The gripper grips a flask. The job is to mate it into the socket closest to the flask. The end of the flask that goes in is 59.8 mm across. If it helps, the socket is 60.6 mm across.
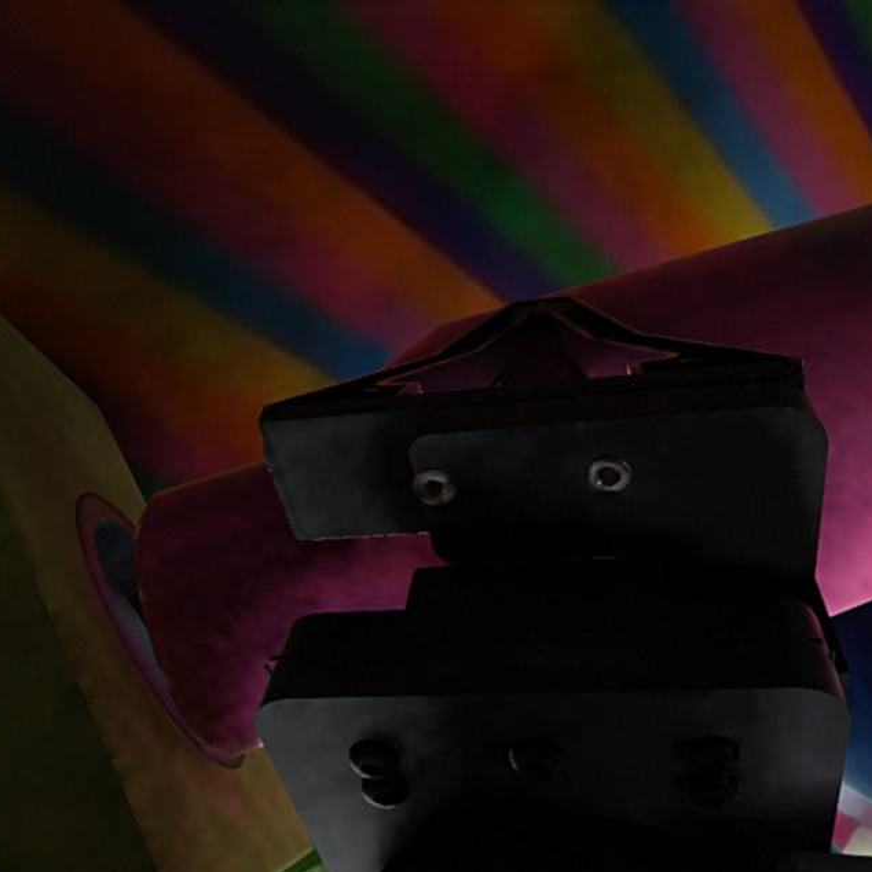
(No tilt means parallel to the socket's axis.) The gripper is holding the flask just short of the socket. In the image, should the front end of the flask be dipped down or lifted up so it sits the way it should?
down
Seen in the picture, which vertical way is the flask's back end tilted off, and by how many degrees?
Down, 12°
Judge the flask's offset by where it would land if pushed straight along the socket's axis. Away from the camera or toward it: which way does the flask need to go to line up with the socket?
away
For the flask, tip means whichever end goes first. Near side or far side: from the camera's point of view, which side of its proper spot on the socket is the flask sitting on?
Near side
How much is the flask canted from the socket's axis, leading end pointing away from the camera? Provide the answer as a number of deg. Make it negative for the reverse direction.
1
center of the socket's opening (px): [166, 626]
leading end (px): [180, 627]
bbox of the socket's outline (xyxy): [94, 518, 230, 740]
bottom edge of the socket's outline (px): [228, 735]
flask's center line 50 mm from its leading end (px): [396, 553]
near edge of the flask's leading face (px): [149, 645]
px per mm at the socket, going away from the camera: 1.0
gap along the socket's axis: 6.6 mm
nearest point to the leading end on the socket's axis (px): [191, 612]
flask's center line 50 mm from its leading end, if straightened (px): [377, 512]
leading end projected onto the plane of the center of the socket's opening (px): [152, 643]
